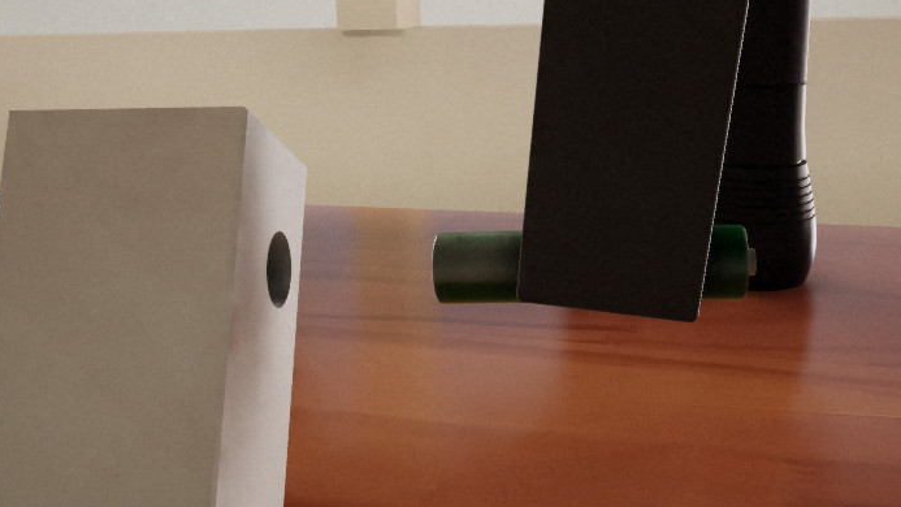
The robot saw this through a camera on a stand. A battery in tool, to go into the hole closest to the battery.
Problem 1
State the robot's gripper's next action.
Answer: It's lined up and straight, so push it straight in.
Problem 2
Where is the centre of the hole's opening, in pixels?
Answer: [279, 269]
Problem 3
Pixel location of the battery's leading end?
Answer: [437, 268]
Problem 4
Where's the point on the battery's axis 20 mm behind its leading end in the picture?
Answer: [575, 265]
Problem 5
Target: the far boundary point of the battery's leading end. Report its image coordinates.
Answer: [443, 268]
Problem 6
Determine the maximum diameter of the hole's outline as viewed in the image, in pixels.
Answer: 77
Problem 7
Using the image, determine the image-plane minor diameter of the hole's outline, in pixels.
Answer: 25
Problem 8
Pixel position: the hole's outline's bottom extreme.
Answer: [279, 308]
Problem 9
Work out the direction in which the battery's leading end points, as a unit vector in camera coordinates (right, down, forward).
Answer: [-0.98, 0.02, 0.18]
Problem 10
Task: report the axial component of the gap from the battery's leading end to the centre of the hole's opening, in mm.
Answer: 24
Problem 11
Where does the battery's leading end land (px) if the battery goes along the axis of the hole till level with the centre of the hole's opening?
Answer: [279, 266]
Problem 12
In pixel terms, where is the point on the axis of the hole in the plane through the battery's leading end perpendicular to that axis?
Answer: [437, 271]
